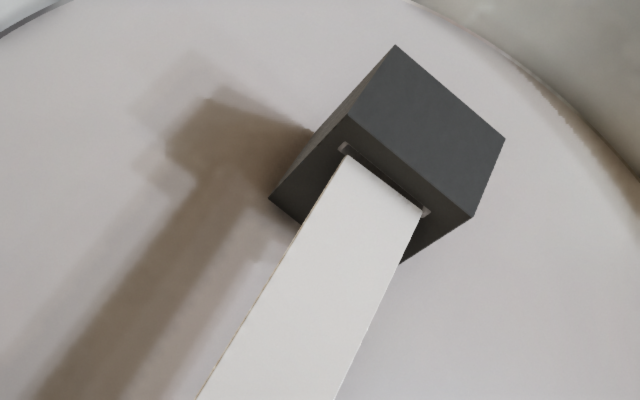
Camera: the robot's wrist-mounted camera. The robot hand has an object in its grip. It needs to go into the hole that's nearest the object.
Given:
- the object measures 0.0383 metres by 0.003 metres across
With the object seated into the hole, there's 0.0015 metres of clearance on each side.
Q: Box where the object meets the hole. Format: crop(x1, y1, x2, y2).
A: crop(200, 60, 540, 400)
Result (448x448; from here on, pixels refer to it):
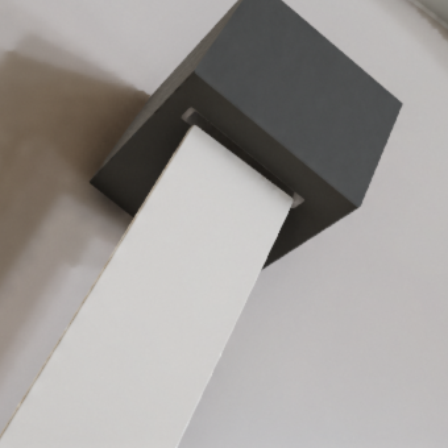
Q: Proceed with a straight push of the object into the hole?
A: Yes. It's lined up and straight, so slide it straight in.
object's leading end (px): (242, 163)
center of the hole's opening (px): (242, 158)
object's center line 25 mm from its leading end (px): (211, 221)
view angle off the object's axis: 48.6°
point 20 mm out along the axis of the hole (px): (217, 203)
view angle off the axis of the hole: 46.7°
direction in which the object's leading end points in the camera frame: [0.42, -0.68, 0.61]
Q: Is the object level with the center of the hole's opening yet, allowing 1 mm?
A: yes
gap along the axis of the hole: 0.9 mm
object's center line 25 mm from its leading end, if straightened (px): (211, 219)
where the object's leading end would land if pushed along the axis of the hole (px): (244, 161)
